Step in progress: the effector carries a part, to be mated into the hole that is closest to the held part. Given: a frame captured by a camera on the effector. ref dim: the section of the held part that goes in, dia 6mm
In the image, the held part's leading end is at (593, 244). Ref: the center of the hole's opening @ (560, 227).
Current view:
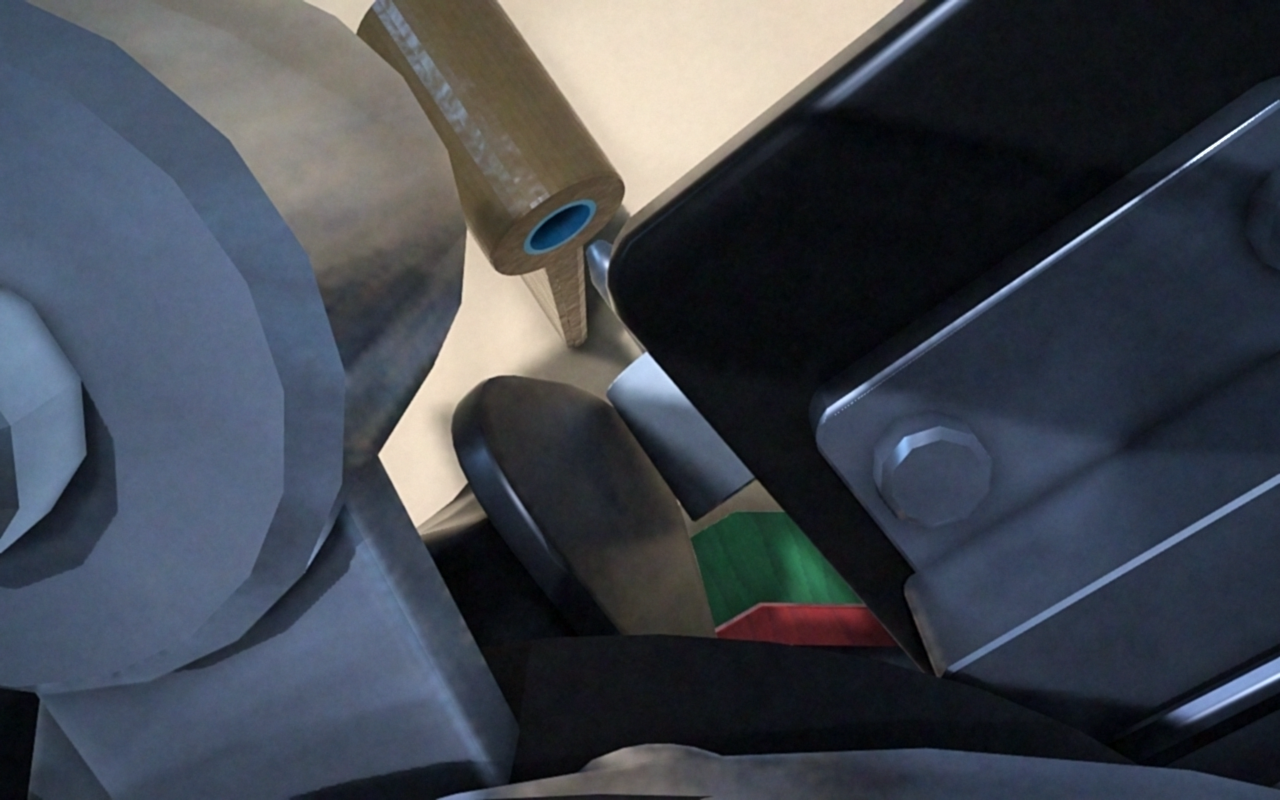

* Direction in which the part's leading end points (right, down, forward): [-0.56, -0.81, 0.14]
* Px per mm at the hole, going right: 7.3
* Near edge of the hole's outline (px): (552, 216)
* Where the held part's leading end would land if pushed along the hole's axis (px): (569, 208)
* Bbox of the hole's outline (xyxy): [529, 204, 590, 249]
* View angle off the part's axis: 74°
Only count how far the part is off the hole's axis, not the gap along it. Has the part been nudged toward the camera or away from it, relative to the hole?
Toward it
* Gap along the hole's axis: 6 mm
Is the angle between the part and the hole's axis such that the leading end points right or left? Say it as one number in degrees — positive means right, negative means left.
-1
